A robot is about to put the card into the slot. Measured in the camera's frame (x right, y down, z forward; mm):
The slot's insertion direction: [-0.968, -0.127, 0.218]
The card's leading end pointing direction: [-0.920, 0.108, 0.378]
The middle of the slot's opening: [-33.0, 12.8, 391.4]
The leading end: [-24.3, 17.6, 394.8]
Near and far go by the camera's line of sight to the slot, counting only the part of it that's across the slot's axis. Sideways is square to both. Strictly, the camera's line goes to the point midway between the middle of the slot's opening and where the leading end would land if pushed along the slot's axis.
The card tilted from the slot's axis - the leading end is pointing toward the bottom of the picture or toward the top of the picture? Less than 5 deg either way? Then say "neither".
Down
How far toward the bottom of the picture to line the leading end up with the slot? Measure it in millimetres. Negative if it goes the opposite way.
-3
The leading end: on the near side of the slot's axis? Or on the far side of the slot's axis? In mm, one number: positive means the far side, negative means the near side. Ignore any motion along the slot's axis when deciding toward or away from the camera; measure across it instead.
+5
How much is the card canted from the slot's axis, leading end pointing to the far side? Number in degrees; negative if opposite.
+11
